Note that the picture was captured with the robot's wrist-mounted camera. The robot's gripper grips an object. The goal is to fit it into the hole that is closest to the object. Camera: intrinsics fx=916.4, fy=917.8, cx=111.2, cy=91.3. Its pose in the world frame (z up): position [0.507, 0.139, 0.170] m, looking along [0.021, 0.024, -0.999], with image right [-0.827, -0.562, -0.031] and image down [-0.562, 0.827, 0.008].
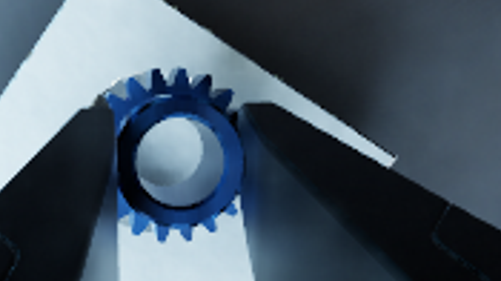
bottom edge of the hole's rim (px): (155, 232)

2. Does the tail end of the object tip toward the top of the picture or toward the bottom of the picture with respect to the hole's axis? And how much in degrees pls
down, 1°
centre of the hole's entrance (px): (155, 151)

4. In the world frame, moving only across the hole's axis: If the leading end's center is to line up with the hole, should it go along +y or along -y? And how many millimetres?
+y, 1.8 mm

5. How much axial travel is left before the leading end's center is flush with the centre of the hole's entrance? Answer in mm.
Can't tell exactly when looking along the axis: probably 12 to 27 mm. A look from the side would settle it.
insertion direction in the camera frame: [0.03, -0.01, 1.00]
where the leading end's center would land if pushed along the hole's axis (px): (162, 142)

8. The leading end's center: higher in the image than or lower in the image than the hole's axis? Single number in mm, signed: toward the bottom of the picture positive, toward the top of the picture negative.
-1.4
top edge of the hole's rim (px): (155, 70)

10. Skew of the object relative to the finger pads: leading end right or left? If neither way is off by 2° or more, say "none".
none

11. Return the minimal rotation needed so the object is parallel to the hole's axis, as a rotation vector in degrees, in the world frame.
[-1, 3, 0]

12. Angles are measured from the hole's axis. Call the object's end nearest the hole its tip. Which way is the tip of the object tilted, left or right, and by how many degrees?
Left, 3 degrees

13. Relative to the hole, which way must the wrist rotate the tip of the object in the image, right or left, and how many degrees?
Right, 3 degrees
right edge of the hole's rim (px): (236, 151)
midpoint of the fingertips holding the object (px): (164, 145)
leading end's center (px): (165, 149)
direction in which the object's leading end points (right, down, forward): [-0.02, -0.02, 1.00]

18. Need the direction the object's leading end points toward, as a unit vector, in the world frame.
[0.05, 0.02, -1.00]

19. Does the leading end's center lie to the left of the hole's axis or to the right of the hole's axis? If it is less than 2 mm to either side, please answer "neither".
neither
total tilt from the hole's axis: 3°
